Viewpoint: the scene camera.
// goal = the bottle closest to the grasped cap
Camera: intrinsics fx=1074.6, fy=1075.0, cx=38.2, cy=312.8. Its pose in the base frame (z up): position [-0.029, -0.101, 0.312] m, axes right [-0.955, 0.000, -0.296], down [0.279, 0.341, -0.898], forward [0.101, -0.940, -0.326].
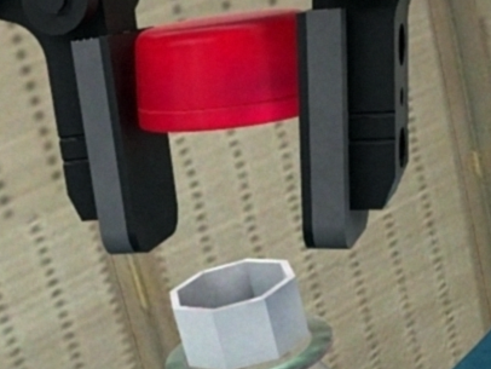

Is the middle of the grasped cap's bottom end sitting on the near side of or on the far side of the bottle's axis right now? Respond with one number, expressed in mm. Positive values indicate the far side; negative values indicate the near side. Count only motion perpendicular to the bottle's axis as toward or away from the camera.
-12
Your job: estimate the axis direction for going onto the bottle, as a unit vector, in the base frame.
[0.00, 0.00, -1.00]
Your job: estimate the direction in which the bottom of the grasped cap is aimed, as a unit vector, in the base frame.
[0.16, 0.06, -0.99]
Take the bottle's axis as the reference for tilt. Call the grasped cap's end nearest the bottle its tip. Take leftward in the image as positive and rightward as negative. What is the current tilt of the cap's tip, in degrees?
9°
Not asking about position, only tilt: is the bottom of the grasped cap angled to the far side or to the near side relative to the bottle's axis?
near side
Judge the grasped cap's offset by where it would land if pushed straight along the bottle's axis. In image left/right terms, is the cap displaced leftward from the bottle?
No
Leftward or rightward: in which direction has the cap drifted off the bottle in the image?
Rightward
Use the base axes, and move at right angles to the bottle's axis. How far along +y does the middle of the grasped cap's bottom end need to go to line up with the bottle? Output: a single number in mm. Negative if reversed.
-13
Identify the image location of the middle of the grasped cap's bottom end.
[229, 116]
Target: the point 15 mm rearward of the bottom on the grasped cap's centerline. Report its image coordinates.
[221, 25]
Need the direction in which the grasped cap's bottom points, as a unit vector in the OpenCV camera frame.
[0.14, 0.95, 0.28]
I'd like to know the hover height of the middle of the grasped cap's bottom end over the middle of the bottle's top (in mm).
34 mm
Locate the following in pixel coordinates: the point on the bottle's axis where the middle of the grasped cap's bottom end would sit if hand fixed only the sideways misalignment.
[186, 114]
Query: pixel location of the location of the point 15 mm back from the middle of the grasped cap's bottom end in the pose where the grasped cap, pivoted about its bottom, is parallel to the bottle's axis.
[208, 29]
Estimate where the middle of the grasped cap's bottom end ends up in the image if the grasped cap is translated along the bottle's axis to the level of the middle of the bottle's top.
[274, 296]
